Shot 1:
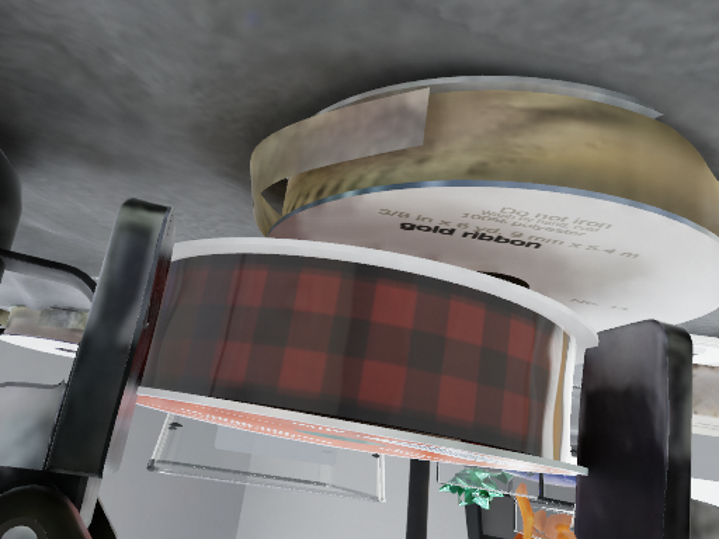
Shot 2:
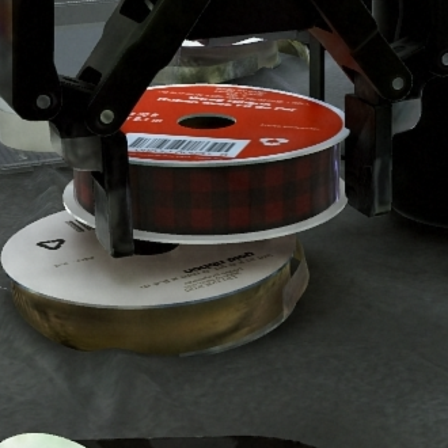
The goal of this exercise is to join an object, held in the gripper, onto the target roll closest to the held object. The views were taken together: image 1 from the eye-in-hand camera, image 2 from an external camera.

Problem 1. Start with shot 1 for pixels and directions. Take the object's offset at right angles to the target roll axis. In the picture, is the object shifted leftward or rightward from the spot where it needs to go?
It's shifted leftward.

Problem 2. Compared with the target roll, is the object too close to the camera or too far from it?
Too far

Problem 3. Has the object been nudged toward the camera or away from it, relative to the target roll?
Away from it
